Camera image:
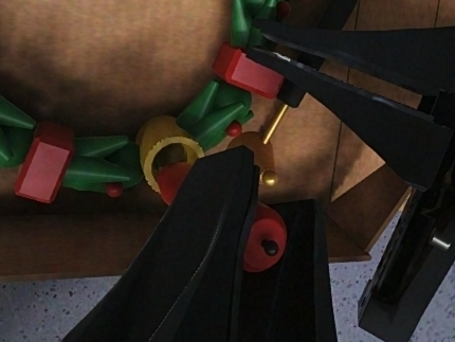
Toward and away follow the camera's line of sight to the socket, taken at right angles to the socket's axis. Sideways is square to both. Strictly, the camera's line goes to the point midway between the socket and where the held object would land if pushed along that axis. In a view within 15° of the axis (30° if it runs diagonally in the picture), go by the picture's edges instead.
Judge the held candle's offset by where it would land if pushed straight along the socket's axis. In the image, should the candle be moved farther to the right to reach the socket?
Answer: Yes
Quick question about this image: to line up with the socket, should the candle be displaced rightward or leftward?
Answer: It should be displaced rightward.
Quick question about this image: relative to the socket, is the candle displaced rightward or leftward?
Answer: It's displaced leftward.
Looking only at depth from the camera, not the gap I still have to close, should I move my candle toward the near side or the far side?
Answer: Toward the near side.
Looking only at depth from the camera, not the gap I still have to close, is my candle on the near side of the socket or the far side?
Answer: It's on the far side.
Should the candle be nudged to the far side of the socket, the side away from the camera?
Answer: No
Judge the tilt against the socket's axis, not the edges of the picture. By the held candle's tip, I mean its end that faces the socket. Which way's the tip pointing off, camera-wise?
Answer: Away from the camera.
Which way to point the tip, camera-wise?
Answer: Toward the camera.
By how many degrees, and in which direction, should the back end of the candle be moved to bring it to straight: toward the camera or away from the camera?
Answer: 5°, away from the camera
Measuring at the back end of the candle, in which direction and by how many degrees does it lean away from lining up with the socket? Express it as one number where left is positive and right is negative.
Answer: -11°
